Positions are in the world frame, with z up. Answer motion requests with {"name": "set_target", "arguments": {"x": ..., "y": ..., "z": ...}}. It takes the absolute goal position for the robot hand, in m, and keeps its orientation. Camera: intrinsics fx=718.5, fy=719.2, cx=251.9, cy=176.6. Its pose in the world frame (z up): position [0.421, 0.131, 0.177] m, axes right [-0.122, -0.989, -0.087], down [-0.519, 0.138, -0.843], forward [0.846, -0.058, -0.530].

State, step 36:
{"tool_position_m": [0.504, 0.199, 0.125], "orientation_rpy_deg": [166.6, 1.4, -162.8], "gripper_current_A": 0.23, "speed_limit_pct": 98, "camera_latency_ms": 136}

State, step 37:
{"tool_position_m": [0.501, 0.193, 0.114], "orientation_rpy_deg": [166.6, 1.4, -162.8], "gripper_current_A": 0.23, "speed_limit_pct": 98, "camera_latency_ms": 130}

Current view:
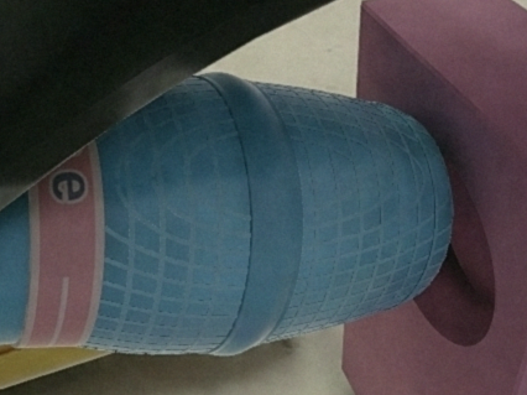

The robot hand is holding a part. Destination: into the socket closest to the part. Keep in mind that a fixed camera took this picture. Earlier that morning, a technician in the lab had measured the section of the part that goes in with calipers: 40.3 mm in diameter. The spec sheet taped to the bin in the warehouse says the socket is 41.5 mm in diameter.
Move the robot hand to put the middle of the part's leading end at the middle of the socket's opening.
{"name": "set_target", "arguments": {"x": 0.499, "y": 0.186, "z": 0.106}}
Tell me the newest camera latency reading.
130 ms
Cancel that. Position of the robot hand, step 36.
[0.504, 0.199, 0.125]
